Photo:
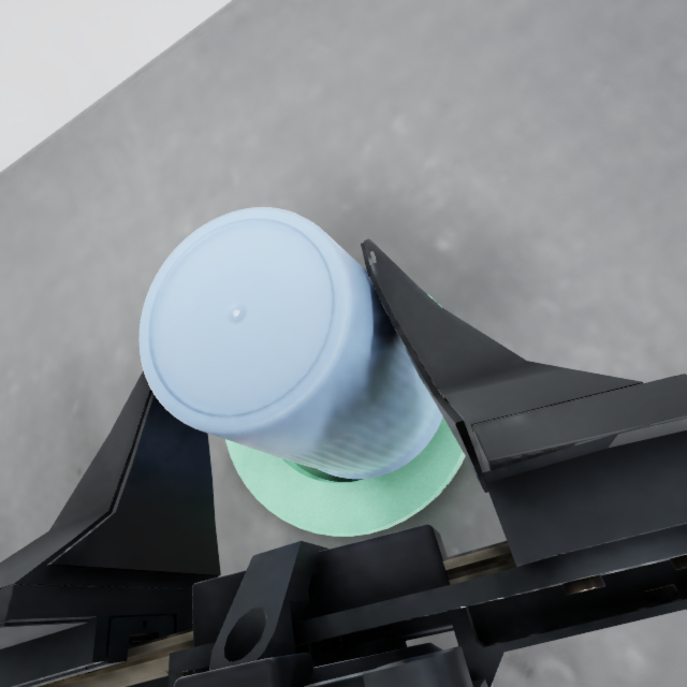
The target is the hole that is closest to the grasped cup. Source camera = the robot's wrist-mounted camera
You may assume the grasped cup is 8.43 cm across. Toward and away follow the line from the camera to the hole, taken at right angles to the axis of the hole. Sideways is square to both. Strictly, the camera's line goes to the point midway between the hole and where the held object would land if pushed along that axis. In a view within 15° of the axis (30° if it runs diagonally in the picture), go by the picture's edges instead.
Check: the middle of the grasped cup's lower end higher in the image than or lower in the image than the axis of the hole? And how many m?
Higher, 0.0074 m
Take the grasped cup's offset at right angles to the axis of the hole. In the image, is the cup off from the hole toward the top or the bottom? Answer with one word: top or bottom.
top
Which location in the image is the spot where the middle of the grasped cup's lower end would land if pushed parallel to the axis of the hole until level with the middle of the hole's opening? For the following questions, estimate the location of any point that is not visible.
[362, 388]
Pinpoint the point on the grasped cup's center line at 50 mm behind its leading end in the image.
[319, 362]
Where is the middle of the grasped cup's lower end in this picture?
[356, 385]
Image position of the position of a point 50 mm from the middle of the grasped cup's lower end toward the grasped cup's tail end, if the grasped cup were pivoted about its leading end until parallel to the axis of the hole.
[318, 361]
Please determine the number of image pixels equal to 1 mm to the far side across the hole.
1.9
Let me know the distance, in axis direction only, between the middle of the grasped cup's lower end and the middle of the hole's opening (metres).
0.0110 m
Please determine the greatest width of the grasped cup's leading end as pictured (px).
180 px
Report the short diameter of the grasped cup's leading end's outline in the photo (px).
170 px
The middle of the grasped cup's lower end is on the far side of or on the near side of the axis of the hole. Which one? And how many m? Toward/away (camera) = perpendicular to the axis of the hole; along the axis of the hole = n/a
Near side, 0.0108 m
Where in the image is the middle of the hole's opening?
[337, 392]
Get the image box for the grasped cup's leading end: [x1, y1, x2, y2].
[275, 300, 448, 478]
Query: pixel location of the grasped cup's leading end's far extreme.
[287, 347]
